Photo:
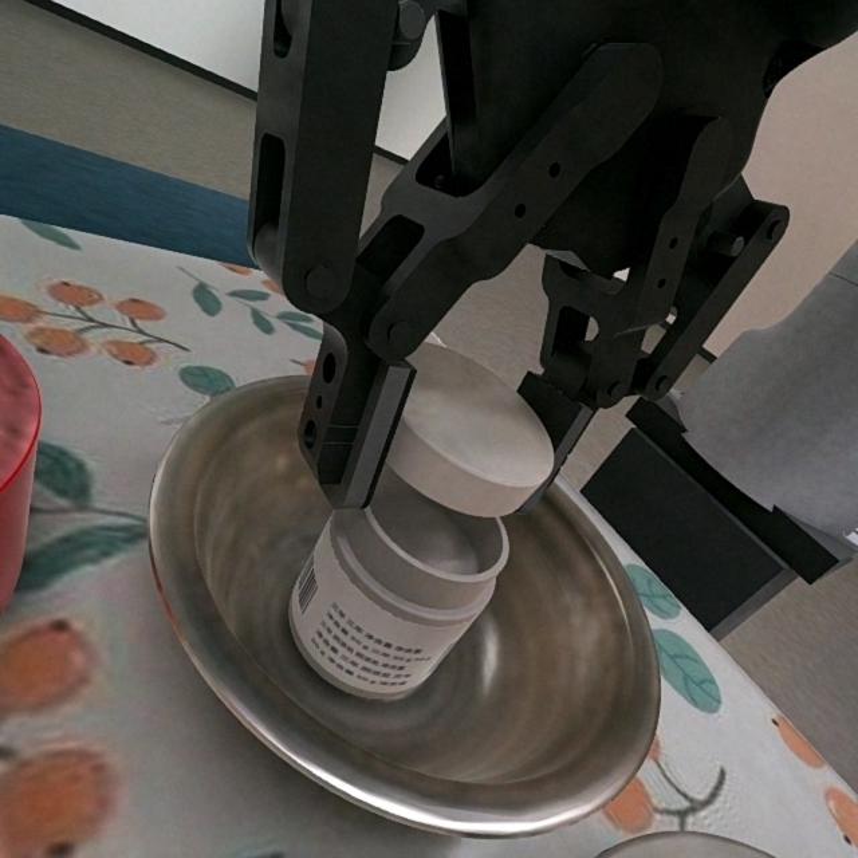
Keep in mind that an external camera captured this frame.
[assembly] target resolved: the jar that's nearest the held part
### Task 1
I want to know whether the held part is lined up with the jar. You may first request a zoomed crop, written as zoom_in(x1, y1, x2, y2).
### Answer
zoom_in(290, 260, 640, 610)
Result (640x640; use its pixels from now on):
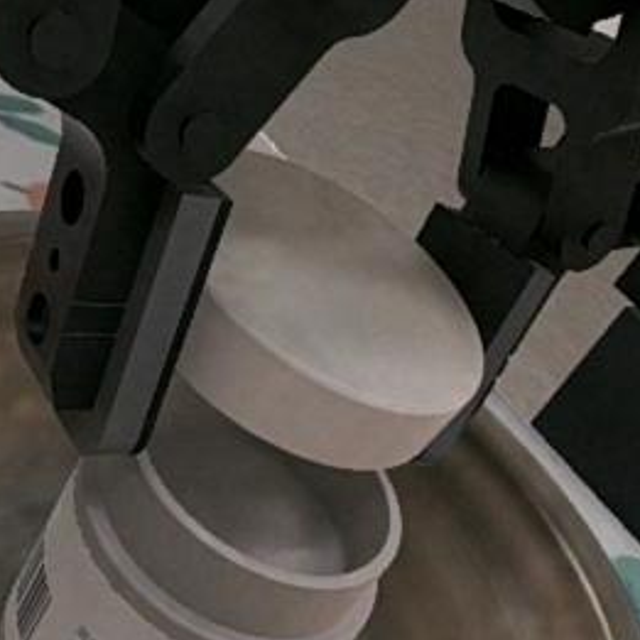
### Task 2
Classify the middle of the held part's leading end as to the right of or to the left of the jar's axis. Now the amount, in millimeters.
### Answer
Left, 8.2 mm
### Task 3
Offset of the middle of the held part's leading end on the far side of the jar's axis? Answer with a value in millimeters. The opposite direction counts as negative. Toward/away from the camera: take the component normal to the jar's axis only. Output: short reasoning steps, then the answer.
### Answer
Bottom at (287, 327), jar at (270, 462)
Gap along the axis ≈ 14.9 mm
Pushed straight on, it lands at (242, 401)
Its miss has a component of 36.2 px further from the camera
Scale that way ≈ 3.91 px/mm
Offset = 36.2 / 3.91 = 9.3 mm
Answer: 9.3
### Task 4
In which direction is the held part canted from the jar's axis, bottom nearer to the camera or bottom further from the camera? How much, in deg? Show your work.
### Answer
If it were straight, the held part would be seen about 61° from end-on
It's seen about 59° from end-on
Its top leans 61 - 59 = 2° nearer to the camera, so its bottom points further from the camera
Answer: Further, 2 degrees
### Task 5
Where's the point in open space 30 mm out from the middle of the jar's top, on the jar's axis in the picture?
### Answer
(376, 301)
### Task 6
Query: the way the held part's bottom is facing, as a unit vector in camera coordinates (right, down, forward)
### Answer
[-0.50, 0.69, 0.52]
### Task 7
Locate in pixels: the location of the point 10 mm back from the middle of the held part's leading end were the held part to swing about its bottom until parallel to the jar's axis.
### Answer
(321, 272)
